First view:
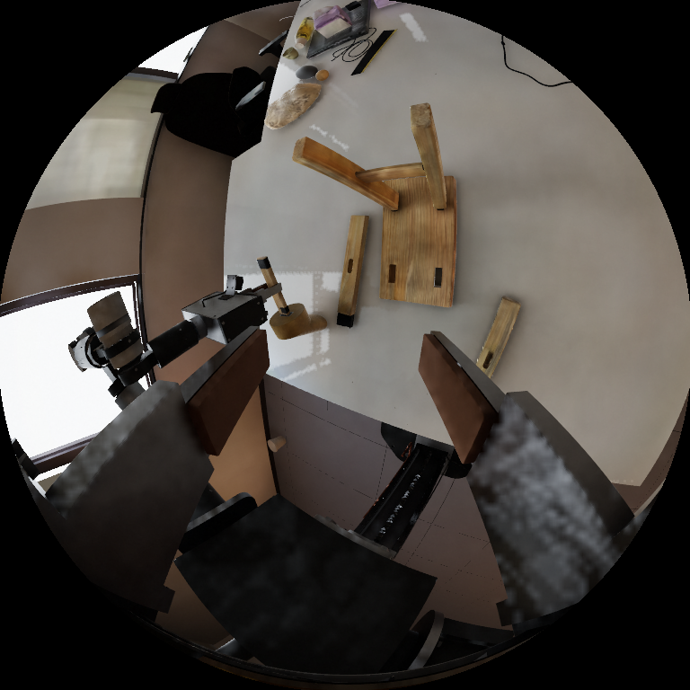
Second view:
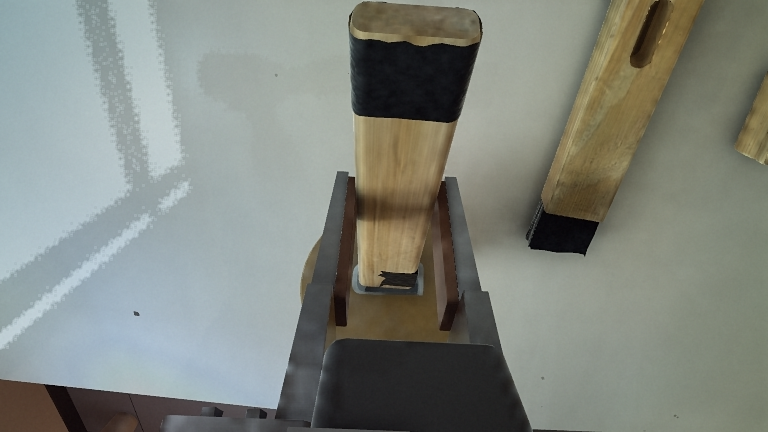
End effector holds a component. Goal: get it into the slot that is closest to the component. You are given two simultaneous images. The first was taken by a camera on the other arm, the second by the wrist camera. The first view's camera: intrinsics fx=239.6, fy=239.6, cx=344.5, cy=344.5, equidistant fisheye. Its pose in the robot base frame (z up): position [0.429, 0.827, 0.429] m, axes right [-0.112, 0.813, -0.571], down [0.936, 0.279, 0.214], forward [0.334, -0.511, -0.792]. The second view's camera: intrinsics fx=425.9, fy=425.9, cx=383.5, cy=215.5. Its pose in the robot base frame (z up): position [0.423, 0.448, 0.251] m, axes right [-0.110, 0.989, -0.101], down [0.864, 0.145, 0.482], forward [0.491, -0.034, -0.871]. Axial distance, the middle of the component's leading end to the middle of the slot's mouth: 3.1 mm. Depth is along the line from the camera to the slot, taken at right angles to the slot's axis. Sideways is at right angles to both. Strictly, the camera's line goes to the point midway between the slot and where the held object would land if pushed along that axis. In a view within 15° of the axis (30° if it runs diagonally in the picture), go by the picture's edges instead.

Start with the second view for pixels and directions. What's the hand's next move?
Tilt the component's rear end 7° to the left and 4° away from the viewer, pivoting on its leading end. Shift the component 1.4 mm away from the viewer. Then push it straight in.
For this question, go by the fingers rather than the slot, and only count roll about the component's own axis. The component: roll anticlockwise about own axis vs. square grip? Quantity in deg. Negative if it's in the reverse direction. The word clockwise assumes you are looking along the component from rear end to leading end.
-1
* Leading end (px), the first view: (285, 313)
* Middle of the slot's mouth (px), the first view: (286, 314)
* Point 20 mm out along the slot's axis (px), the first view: (282, 306)
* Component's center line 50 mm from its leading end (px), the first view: (276, 294)
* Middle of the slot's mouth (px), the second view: (387, 278)
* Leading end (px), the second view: (386, 278)
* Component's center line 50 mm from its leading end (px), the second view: (392, 228)
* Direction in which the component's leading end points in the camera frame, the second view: [-0.04, 0.50, 0.87]
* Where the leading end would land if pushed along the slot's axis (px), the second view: (386, 281)
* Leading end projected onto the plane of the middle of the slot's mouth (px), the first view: (285, 314)
